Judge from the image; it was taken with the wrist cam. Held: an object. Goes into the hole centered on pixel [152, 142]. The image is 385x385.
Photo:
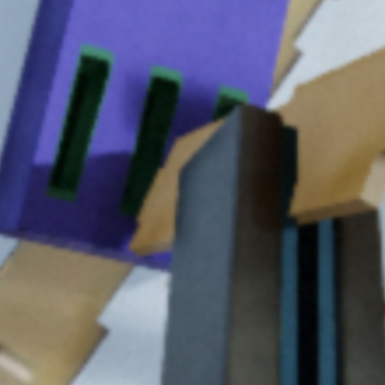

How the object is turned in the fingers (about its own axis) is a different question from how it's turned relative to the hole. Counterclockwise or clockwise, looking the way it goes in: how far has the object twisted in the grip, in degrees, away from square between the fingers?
clockwise, 13 degrees
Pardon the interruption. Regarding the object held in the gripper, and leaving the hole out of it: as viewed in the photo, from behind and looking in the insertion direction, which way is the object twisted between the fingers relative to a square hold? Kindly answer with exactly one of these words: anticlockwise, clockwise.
clockwise
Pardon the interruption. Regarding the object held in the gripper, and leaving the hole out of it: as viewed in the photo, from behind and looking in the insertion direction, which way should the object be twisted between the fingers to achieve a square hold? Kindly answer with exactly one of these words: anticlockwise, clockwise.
anticlockwise
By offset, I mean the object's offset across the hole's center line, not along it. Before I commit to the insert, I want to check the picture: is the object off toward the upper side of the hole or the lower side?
It's off toward the lower side in the picture.
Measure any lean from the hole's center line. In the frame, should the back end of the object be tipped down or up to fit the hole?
down
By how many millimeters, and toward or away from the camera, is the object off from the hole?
2.7 mm toward the camera.
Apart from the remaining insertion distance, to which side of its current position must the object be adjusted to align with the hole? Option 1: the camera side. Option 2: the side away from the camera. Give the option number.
2
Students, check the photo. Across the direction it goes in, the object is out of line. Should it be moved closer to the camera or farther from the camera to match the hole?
Farther
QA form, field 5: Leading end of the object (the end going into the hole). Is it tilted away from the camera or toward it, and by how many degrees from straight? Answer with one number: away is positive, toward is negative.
-3°
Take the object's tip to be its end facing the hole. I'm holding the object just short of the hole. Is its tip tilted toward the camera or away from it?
Toward the camera.
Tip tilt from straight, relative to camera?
3° toward the camera.
